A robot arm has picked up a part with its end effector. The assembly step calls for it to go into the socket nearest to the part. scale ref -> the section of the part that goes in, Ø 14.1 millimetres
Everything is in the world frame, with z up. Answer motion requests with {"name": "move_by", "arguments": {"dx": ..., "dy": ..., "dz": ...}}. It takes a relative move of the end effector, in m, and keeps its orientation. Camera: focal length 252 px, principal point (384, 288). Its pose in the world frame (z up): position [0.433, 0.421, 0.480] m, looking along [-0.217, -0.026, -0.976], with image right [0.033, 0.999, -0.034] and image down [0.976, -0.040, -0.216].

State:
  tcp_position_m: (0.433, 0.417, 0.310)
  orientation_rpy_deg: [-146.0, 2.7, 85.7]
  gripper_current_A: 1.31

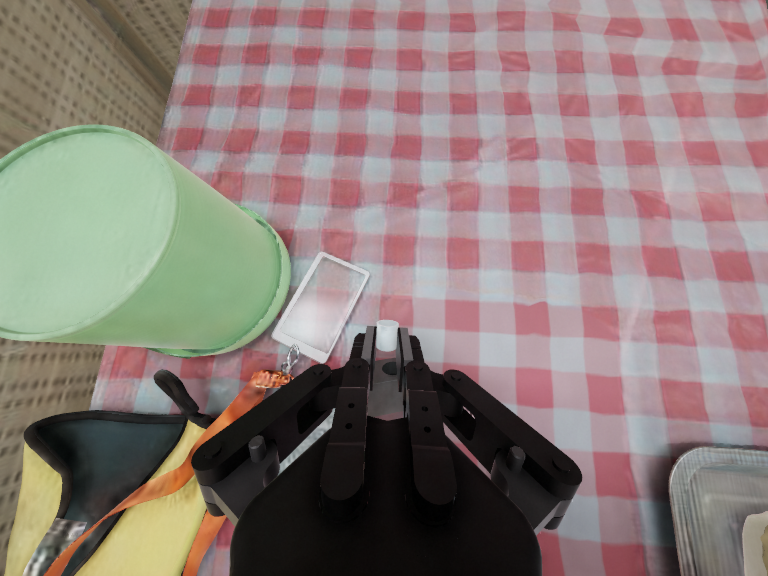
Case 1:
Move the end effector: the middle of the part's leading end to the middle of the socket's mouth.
{"name": "move_by", "arguments": {"dx": 0.014, "dy": 0.004, "dz": -0.012}}
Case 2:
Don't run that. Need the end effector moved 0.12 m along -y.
{"name": "move_by", "arguments": {"dx": 0.000, "dy": -0.120, "dz": 0.000}}
